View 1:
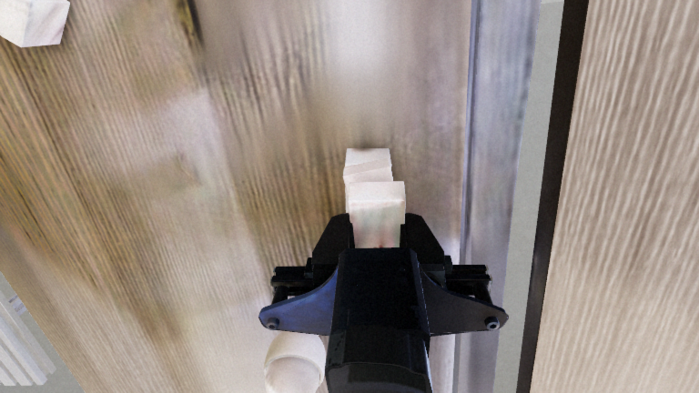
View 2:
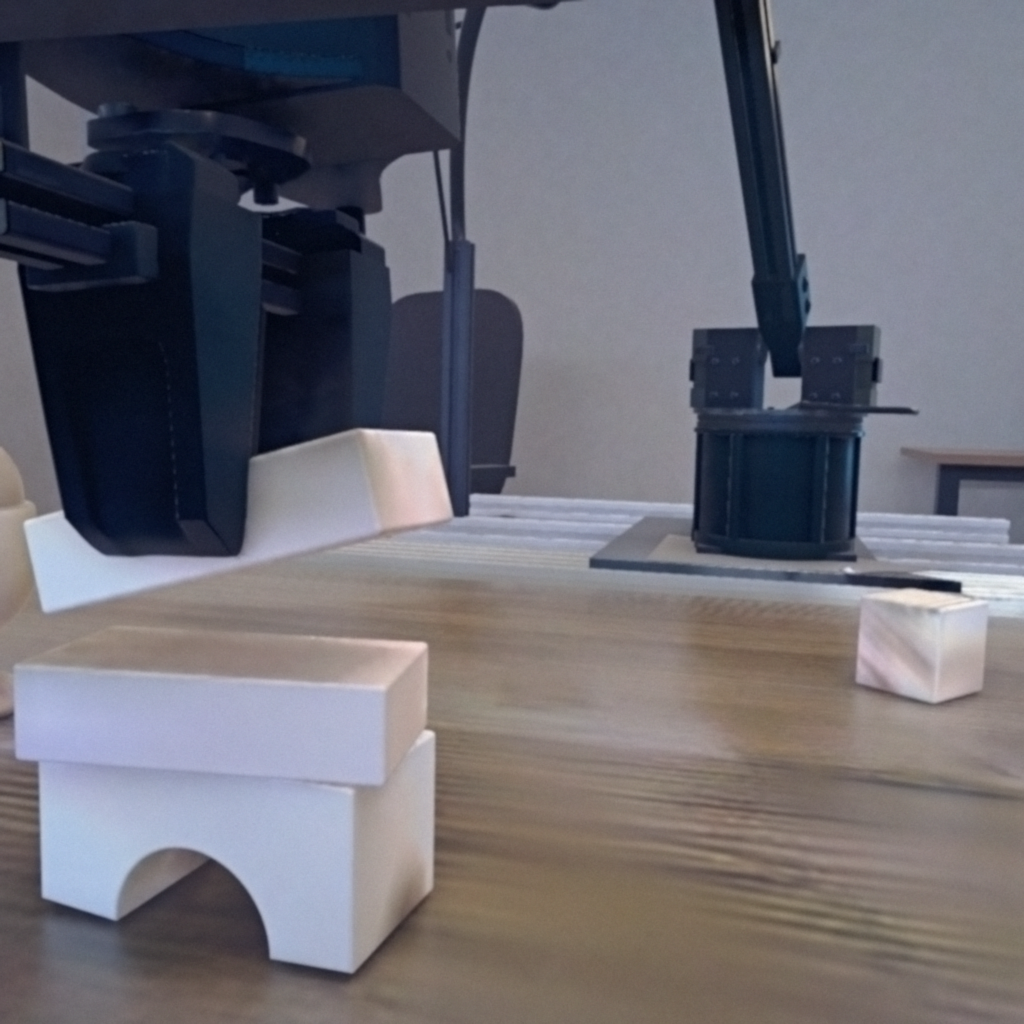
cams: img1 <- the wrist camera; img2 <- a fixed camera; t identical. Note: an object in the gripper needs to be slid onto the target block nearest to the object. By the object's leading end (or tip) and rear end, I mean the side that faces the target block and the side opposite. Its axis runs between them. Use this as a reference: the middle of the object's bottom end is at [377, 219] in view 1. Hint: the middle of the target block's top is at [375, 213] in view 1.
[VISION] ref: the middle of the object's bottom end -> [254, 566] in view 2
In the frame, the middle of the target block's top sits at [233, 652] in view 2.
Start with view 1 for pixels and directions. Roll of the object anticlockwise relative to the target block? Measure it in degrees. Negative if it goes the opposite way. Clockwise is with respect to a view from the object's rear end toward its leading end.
-9.6
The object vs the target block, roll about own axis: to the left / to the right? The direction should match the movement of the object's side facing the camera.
Right
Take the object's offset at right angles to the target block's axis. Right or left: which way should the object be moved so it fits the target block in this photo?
left
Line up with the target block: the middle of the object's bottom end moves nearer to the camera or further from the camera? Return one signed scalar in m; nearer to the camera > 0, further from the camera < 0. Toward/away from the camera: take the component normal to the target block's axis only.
-0.0044
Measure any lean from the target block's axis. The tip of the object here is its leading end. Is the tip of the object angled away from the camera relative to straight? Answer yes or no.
no
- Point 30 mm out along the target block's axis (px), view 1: [377, 241]
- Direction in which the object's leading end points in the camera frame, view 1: [0.05, -0.68, 0.73]
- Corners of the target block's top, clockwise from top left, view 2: [7, 664], [111, 624], [430, 641], [387, 687]
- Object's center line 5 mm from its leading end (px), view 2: [247, 536]
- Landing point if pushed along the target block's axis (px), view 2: [254, 655]
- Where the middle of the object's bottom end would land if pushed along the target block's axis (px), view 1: [376, 207]
